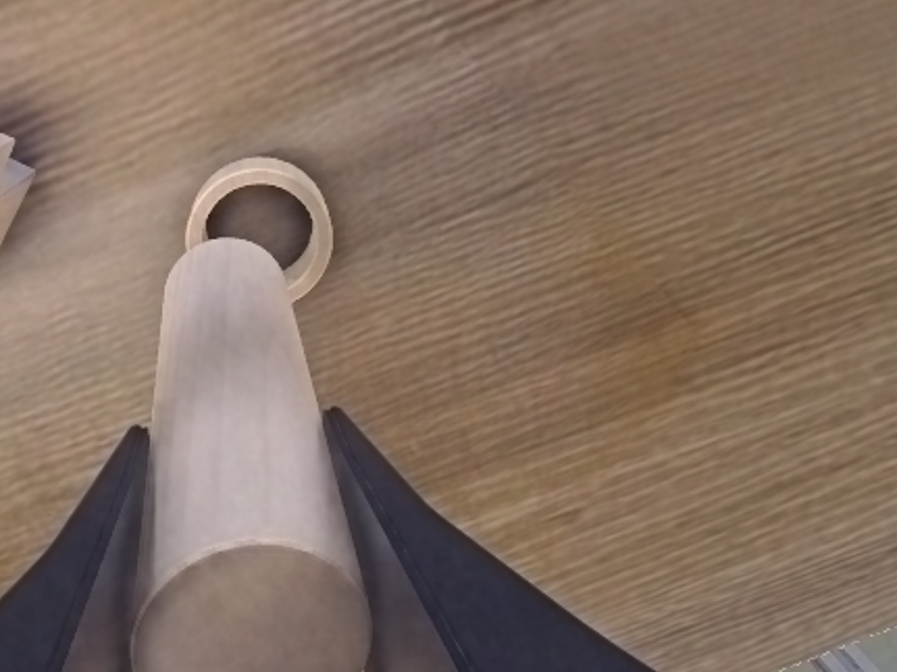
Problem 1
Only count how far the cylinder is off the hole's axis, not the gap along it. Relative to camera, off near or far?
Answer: Far

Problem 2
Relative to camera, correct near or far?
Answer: Near

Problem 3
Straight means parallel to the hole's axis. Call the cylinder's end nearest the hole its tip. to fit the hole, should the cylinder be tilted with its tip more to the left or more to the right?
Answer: right

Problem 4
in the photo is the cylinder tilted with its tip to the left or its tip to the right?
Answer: left

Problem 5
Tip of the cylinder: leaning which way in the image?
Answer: Left

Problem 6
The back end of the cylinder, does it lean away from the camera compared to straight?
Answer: Yes

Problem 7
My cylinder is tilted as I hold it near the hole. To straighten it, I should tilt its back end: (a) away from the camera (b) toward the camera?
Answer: b

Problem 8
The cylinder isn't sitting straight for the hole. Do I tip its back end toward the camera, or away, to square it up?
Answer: Toward

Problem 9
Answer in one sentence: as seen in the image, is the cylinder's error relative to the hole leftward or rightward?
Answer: Its error is leftward.

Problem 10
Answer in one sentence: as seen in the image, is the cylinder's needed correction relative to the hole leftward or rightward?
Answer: Its needed correction is rightward.
